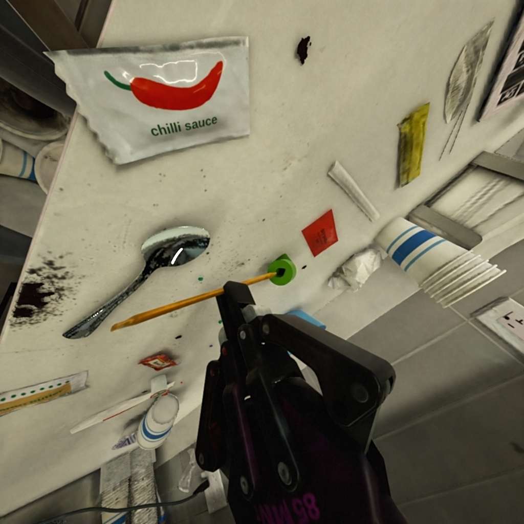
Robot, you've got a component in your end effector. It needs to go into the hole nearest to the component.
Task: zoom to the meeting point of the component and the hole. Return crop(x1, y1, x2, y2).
crop(220, 230, 320, 330)
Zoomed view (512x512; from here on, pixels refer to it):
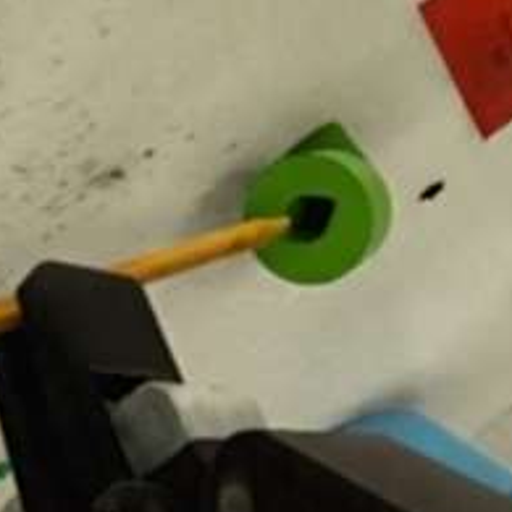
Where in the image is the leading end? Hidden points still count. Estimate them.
(274, 227)
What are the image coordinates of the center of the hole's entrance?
(306, 219)
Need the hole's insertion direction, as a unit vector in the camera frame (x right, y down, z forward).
[0.34, -0.03, 0.94]
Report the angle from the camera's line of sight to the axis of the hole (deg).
15 degrees
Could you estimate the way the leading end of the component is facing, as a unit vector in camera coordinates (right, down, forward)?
[0.48, -0.08, 0.87]
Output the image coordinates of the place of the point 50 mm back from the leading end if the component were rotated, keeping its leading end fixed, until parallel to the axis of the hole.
(200, 253)
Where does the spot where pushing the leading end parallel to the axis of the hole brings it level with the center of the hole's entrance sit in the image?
(286, 223)
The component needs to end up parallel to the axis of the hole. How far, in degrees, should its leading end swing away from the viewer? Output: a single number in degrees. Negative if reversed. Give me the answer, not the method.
10
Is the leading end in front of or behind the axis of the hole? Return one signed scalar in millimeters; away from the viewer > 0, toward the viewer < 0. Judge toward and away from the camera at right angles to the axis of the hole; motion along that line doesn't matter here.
5.0
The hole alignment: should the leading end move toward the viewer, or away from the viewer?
Toward
